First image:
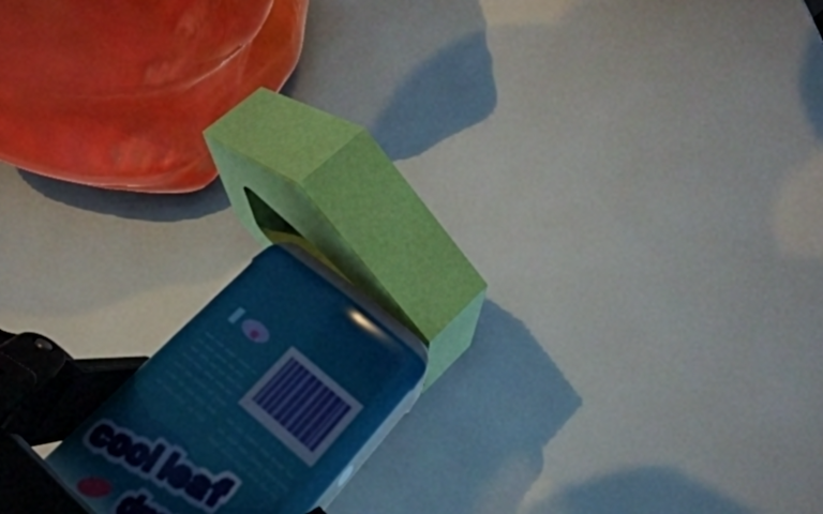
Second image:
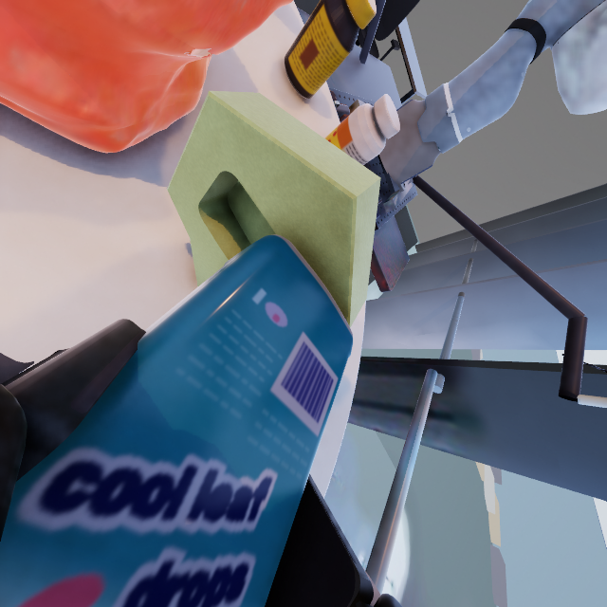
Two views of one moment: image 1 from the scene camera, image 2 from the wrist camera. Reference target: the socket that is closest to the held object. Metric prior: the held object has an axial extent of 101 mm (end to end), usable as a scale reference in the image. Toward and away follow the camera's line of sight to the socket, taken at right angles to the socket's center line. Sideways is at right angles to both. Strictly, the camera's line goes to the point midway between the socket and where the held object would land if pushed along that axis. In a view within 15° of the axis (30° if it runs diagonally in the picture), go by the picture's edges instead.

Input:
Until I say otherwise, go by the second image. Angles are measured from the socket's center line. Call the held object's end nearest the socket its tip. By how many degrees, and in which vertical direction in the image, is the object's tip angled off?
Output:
6° up
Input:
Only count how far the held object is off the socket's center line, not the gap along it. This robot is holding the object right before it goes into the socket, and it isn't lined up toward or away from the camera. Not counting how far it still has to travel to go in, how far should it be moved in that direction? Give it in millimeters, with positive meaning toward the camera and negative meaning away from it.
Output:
-11.3 mm
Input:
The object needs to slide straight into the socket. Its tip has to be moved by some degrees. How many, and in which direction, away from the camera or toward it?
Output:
3 degrees, toward the camera.
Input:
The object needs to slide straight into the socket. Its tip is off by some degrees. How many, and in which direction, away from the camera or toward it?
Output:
3 degrees, away from the camera.
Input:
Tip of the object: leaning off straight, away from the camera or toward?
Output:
Away
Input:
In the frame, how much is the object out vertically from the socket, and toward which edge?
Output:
26.5 mm, toward the bottom edge
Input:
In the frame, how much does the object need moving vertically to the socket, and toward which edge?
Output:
26.5 mm, toward the top edge
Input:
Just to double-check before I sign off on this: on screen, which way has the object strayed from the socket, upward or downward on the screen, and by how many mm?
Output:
Downward, 26.5 mm
